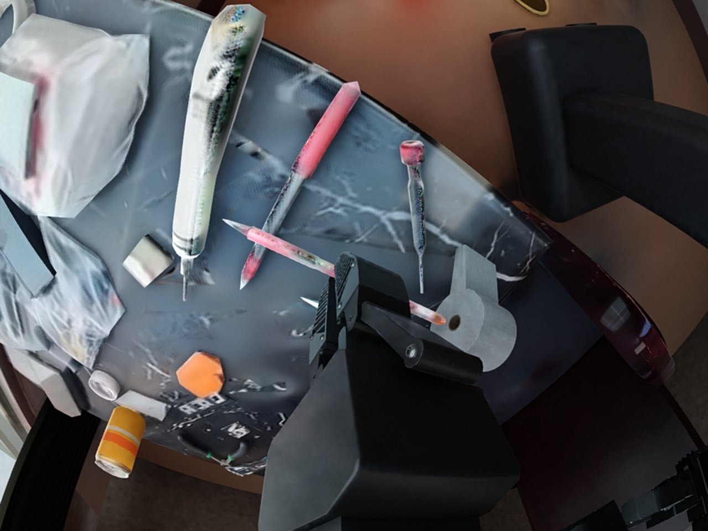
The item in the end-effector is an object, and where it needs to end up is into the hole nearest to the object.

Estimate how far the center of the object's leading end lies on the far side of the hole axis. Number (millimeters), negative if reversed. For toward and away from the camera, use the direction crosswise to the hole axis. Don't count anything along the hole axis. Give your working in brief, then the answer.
Leading end at [444, 322], hole at [454, 322]
Gap along the axis ≈ 6.2 mm
Pushed straight in, it lands at [450, 324]
Its miss has a component of 3.1 px away from the camera
Scale that way ≈ 0.91 px/mm
Offset = 3.1 / 0.91 = 3.4 mm
So: 3.4
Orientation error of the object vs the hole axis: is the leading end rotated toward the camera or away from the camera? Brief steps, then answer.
Leading end at [444, 322]
50 mm back along its center line: [381, 293]
If it were straight, that would be at [386, 295]
The difference has a component of 6.4 px away from the camera
At about 0.73 px/mm, that's 6.4 / 0.73 = 8.8 mm
Its rear end leans asin(8.8 / 50) = 10° that way, so its leading end points toward the camera
So: Toward
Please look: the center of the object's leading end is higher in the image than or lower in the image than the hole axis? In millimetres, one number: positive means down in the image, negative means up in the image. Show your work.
Leading end at [444, 322], hole at [454, 322]
Gap along the axis ≈ 6.2 mm
Pushed straight in, it lands at [450, 324]
Its miss has a component of 3.5 px down in the image
Scale that way ≈ 1.43 px/mm
Offset = 3.5 / 1.43 = 2.4 mm
So: 2.4
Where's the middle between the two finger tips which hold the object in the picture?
[350, 274]
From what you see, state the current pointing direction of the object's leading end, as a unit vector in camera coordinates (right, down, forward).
[0.89, 0.42, 0.17]
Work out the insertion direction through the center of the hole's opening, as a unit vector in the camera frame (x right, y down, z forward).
[0.85, 0.41, 0.34]
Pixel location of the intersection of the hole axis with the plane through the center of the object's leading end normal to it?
[448, 320]
